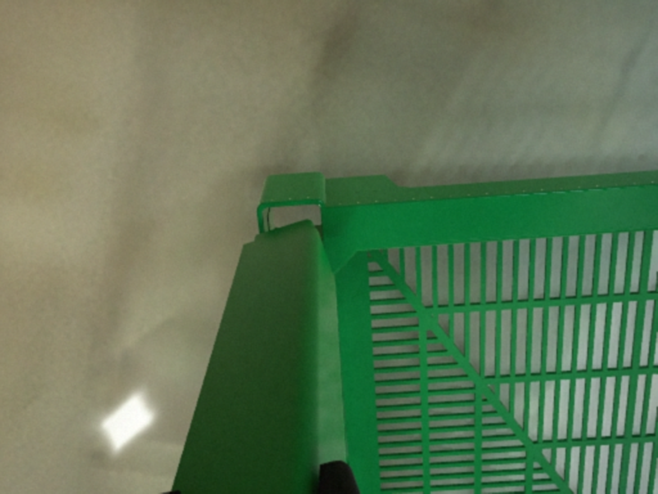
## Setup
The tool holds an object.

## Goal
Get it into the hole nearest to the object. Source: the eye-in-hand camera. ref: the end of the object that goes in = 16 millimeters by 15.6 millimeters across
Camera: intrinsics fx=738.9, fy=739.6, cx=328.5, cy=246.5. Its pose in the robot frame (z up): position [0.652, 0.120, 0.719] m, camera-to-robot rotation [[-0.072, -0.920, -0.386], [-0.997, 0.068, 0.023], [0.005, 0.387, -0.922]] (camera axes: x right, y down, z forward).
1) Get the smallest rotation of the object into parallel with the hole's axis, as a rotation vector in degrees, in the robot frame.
[-1, -4, 0]
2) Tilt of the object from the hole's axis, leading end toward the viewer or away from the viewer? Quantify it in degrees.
away, 4°
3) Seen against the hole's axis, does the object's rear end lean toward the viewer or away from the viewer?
toward
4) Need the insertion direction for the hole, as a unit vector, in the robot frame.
[0.00, 0.00, -1.00]
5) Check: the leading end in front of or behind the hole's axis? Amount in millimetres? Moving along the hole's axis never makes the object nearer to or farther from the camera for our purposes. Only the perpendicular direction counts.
behind, 2.6 mm
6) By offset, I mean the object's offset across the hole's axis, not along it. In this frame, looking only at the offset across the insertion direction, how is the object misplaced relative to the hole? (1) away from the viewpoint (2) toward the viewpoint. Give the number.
1
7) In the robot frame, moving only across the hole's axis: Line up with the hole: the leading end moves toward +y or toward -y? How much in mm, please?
-y, 0.1 mm
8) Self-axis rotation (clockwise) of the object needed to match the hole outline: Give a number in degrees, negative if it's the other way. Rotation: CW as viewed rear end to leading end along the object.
14
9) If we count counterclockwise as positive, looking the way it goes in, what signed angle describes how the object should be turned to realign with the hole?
-14°
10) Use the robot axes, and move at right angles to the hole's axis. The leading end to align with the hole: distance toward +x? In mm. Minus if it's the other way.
2.6
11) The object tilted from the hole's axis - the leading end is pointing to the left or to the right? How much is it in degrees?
0°
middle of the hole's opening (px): (293,233)
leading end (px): (292,252)
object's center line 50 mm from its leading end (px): (284,333)
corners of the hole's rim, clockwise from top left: (261,208), (320,203), (324,258), (267,262)
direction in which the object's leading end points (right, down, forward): [-0.01, -0.33, 0.95]
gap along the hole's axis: 7.2 mm
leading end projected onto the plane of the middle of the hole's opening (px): (293,242)
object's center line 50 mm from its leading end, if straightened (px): (283,347)
